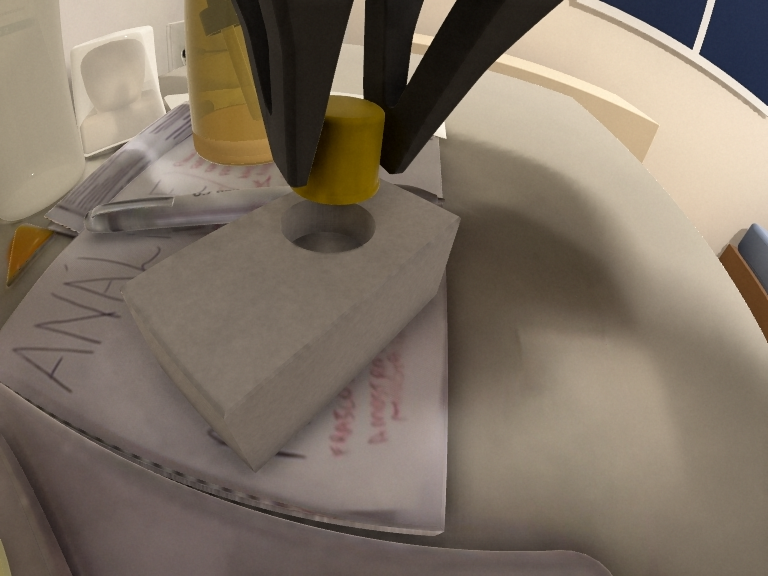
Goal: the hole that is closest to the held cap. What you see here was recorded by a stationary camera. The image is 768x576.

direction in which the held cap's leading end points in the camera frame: [-0.15, 0.70, 0.70]
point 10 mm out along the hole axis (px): (330, 186)
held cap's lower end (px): (333, 181)
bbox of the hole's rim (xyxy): [279, 197, 375, 253]
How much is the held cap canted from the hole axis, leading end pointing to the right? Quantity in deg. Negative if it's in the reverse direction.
-1
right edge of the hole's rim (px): (375, 224)
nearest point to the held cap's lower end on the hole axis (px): (329, 192)
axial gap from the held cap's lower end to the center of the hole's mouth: 8.3 mm
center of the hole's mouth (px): (328, 222)
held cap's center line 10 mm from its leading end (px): (337, 143)
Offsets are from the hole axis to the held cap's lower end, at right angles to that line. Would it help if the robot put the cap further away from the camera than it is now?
No
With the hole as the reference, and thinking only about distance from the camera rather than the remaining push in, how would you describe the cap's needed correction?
Closer to the camera
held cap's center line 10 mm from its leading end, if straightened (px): (336, 142)
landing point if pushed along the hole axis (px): (332, 209)
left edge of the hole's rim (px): (280, 220)
